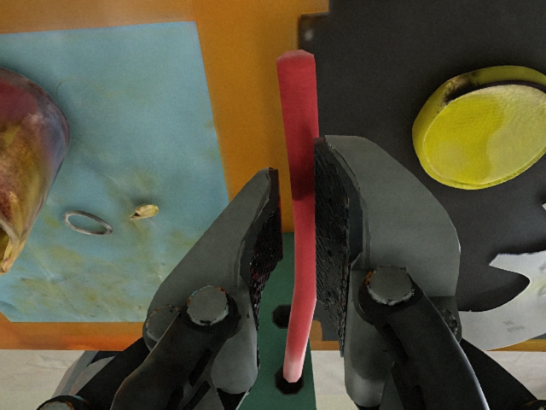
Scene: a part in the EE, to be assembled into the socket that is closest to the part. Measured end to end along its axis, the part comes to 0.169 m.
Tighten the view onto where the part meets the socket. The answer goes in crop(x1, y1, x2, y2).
crop(250, 310, 350, 410)
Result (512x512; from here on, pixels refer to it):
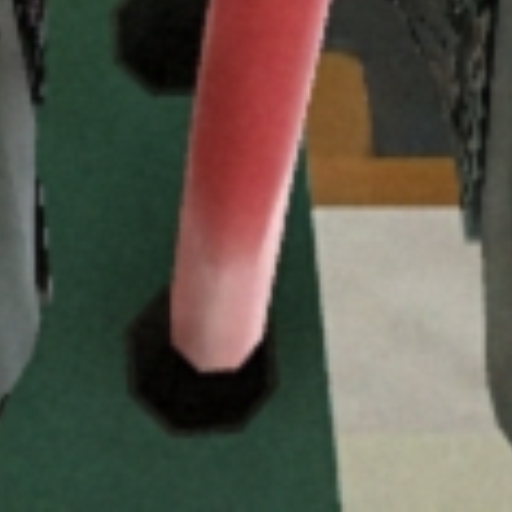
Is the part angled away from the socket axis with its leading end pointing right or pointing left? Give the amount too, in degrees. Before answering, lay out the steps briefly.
Leading end at [216, 323]
50 mm back along its center line: [216, 67]
If it were straight, that would be at [206, 67]
The difference has a component of 9.8 px right
At about 12.64 px/mm, that's 9.8 / 12.64 = 0.8 mm
Its rear end leans asin(0.8 / 50) = 1° that way, so its leading end points left
Final answer: left, 1 deg
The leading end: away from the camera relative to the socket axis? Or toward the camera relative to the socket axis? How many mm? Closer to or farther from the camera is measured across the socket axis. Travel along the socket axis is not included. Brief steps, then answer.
Leading end at [216, 323], socket at [201, 358]
Gap along the axis ≈ 7.9 mm
Pushed straight in, it lands at [217, 356]
Its miss has a component of 1.4 px away from the camera
Scale that way ≈ 10.23 px/mm
Offset = 1.4 / 10.23 = 0.1 mm
Final answer: away, 0.1 mm
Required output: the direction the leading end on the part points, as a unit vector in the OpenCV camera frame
[0.03, 0.67, 0.74]
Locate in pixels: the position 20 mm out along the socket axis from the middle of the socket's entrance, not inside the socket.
[196, 271]
